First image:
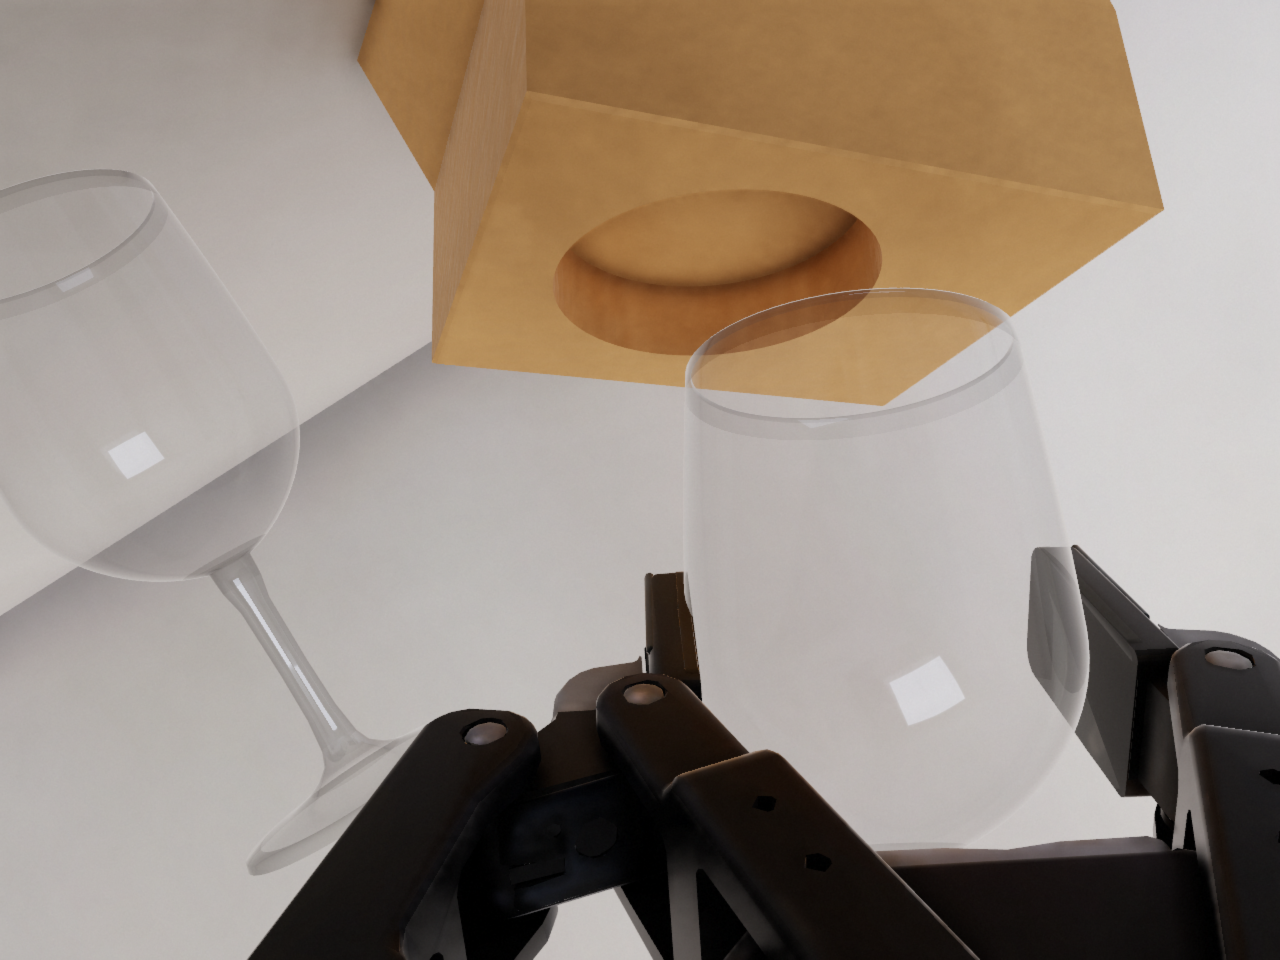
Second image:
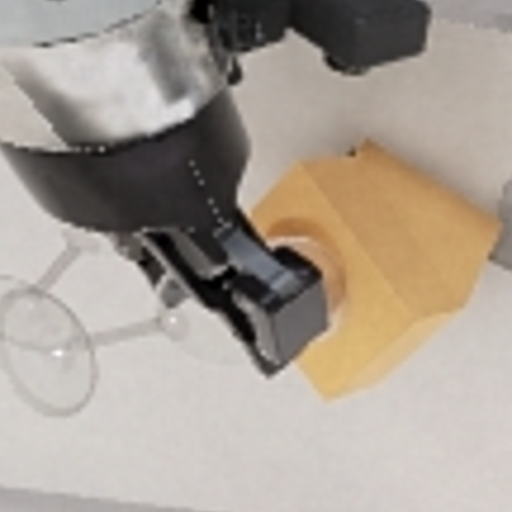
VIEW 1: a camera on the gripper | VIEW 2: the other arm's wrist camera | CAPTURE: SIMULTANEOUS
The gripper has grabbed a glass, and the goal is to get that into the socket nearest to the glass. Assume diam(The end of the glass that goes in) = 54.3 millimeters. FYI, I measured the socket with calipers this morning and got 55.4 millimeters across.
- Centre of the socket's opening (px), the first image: [716, 284]
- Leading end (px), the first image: [846, 361]
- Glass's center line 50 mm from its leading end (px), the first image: [882, 677]
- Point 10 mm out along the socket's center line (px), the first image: [720, 338]
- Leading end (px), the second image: [307, 289]
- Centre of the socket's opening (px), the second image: [303, 268]
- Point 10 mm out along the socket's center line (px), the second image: [287, 271]
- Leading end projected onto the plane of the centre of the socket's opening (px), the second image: [334, 283]
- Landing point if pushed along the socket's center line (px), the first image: [834, 265]
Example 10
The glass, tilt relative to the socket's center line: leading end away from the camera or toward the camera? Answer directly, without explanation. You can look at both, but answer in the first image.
Toward
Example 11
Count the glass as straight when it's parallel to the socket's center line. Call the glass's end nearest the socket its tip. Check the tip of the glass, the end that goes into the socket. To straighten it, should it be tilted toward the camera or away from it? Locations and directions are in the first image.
Away from it
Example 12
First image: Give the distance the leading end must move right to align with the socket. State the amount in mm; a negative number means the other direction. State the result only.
-20.0
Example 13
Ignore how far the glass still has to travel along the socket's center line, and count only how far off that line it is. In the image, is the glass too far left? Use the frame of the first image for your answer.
No
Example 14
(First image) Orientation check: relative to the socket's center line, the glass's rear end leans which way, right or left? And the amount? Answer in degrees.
Left, 0.5 deg
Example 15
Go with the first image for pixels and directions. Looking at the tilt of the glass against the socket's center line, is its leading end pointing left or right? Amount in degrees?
Right, 0.5 deg
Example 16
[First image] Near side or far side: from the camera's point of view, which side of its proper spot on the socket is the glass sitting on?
Near side
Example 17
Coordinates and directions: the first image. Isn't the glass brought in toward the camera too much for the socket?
Yes
